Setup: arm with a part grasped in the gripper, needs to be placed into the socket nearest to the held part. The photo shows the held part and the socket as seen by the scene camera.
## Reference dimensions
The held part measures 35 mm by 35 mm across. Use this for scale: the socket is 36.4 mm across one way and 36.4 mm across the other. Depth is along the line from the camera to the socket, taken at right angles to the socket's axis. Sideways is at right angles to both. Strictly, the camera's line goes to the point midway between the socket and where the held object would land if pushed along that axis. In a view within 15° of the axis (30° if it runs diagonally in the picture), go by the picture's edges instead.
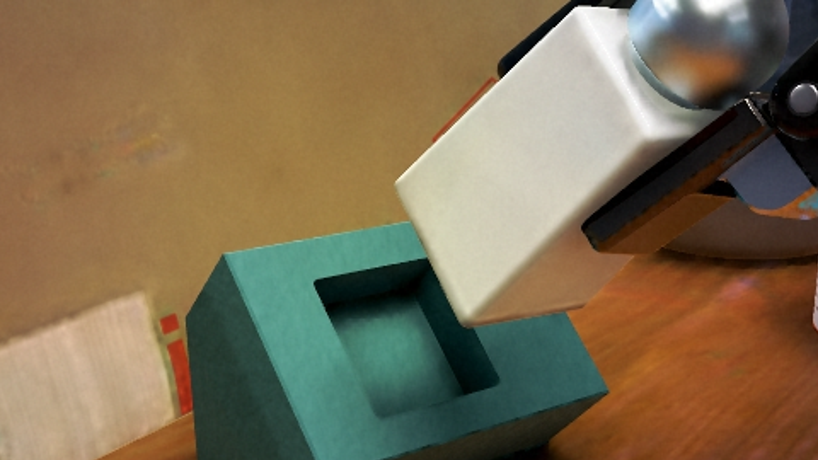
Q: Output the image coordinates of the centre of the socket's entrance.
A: (408,333)

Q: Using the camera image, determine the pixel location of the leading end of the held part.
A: (487,248)

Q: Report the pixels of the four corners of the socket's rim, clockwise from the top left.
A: (311,280), (435,255), (502,384), (377,420)

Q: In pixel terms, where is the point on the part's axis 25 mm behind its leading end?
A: (559,178)

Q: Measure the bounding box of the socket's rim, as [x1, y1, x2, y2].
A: [311, 255, 502, 420]

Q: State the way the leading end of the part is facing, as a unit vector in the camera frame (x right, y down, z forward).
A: [-0.47, 0.51, 0.72]

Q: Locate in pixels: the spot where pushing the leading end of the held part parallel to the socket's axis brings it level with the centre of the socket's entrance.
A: (410,334)

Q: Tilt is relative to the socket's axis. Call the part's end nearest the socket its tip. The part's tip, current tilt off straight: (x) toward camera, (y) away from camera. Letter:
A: x

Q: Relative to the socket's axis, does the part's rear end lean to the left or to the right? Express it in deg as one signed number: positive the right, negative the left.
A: 3

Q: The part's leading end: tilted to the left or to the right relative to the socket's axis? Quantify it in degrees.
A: 3° left

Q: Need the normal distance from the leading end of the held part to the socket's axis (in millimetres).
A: 0.6
